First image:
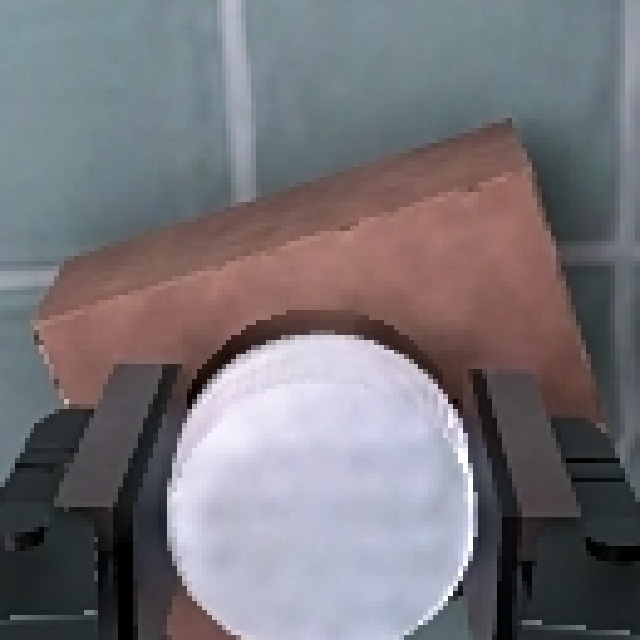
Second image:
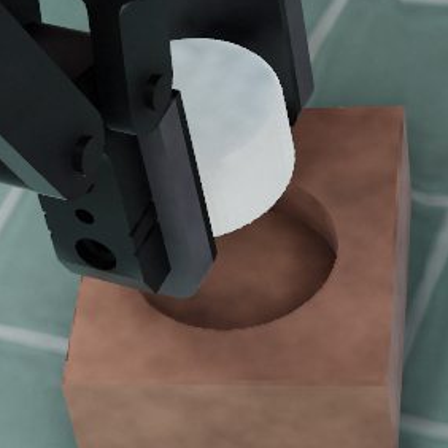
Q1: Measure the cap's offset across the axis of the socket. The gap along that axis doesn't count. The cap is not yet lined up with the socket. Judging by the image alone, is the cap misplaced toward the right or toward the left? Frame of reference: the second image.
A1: Toward the left

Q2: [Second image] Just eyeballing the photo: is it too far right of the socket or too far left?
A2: It's too far left.

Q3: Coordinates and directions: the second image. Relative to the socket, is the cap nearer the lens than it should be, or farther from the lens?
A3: Farther

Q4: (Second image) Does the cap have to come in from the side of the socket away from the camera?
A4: Yes

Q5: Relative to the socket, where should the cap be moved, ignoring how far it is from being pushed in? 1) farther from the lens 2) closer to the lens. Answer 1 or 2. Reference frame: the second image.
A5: 2

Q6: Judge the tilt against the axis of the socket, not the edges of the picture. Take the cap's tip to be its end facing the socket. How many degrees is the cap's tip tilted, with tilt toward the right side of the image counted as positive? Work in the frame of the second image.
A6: 2°

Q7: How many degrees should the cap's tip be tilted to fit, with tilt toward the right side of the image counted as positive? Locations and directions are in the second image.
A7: -2°
